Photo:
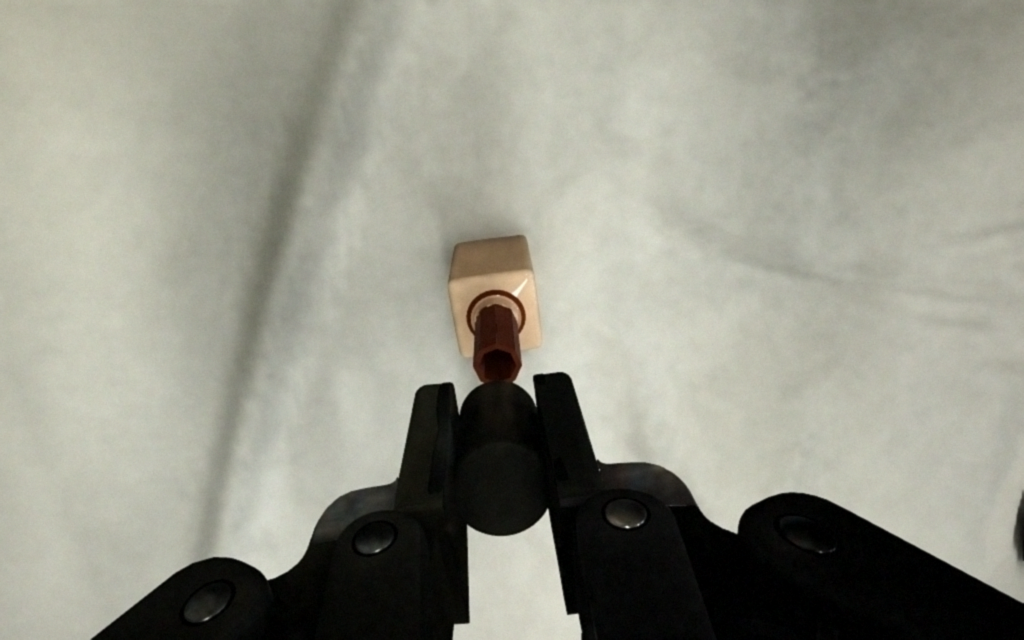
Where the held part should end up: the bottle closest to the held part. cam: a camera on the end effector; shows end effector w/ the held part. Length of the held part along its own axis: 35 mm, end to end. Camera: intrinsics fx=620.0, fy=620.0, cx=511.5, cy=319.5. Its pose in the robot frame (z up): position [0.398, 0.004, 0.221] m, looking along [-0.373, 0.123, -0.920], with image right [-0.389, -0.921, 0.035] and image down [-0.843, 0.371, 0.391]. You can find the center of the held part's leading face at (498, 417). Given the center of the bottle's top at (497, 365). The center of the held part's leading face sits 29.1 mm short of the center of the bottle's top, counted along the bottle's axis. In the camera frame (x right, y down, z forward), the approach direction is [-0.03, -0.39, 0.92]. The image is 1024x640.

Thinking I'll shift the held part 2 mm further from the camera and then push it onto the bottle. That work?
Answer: No. Tilt the held part's rear end 13 deg further from the camera, pivoting on its leading end. Then make that move, and guide it straight on.
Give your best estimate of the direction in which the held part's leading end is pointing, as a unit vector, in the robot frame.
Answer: [-0.20, 0.09, -0.98]
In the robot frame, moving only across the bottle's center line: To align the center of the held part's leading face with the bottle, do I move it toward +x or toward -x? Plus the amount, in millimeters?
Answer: -x, 2 mm
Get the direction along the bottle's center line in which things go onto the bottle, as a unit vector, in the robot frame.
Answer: [0.00, 0.00, -1.00]
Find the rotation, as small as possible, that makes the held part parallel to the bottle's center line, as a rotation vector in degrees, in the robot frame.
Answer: [-5, -12, 0]
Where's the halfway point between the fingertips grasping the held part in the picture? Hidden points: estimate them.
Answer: (497, 421)
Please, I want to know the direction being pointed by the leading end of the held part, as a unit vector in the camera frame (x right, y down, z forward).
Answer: [-0.03, -0.18, 0.98]
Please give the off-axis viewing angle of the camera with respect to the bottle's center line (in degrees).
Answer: 27 deg
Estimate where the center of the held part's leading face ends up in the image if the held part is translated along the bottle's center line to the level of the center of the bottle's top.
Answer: (496, 357)
